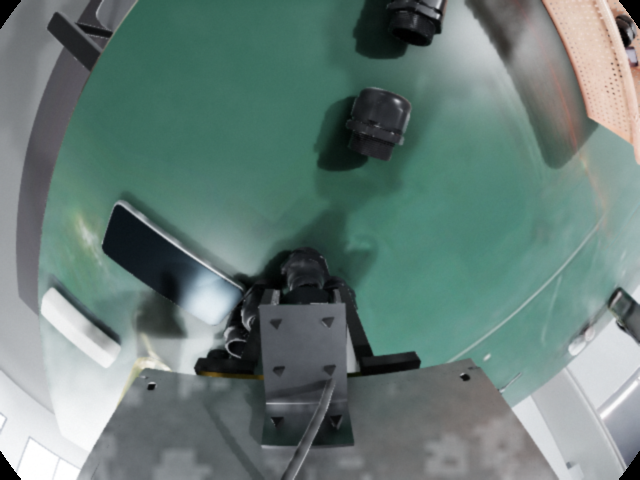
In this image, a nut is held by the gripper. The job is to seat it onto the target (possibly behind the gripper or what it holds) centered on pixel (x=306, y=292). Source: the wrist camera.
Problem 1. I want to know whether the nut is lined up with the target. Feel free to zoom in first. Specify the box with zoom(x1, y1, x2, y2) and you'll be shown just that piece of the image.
zoom(250, 250, 350, 350)
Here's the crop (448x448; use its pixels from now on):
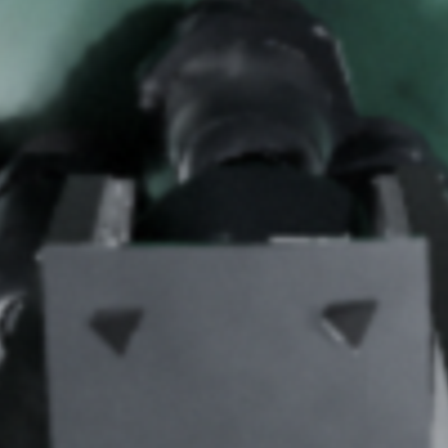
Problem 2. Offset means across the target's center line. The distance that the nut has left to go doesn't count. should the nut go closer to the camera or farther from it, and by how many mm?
farther from the camera, 5 mm
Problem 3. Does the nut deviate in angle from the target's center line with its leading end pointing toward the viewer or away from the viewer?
Toward
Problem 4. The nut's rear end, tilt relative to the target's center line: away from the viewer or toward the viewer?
Away
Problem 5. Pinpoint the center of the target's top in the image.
(251,190)
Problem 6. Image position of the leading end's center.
(253,243)
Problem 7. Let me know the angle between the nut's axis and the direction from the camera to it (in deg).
48.8
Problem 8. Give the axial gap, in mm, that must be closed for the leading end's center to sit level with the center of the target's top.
20 mm
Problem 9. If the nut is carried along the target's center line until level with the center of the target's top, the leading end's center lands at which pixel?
(250,166)
